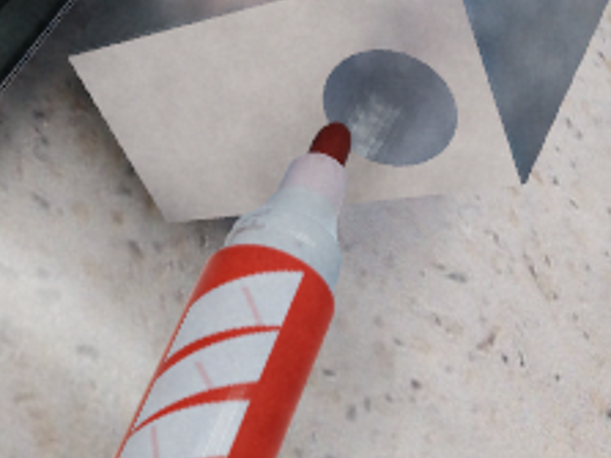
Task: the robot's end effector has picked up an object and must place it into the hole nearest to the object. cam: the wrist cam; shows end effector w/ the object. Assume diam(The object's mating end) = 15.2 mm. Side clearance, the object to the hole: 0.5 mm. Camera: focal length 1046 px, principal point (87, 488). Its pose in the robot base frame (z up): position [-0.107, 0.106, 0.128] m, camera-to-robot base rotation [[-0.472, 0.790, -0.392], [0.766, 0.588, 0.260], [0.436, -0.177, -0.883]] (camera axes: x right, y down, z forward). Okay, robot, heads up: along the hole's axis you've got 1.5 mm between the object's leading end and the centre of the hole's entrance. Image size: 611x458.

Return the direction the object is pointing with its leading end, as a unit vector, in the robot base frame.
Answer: [-1.00, -0.08, -0.03]
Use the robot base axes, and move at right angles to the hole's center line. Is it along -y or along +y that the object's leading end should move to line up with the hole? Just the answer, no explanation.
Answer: +y
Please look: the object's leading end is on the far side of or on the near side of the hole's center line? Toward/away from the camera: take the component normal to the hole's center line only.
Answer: far side
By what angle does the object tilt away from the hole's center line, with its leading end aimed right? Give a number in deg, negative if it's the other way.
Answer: -5
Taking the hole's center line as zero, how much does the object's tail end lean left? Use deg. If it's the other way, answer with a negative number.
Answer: -5
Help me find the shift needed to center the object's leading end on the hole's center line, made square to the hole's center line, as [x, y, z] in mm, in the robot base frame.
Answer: [0.0, 2.4, 5.2]
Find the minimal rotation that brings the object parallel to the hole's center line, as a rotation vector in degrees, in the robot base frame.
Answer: [0, 2, -5]
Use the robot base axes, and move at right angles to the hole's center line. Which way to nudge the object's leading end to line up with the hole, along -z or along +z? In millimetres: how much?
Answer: +z, 5.2 mm
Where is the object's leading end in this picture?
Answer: (339, 126)
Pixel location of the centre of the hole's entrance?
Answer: (388, 110)
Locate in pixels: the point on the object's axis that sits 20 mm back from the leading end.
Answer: (286, 249)
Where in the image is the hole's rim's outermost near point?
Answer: (418, 59)
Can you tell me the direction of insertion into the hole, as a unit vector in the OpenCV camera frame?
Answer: [0.47, -0.79, 0.39]
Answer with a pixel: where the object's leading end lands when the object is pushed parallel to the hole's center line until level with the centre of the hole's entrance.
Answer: (344, 118)
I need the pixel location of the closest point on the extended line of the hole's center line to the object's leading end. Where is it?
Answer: (383, 119)
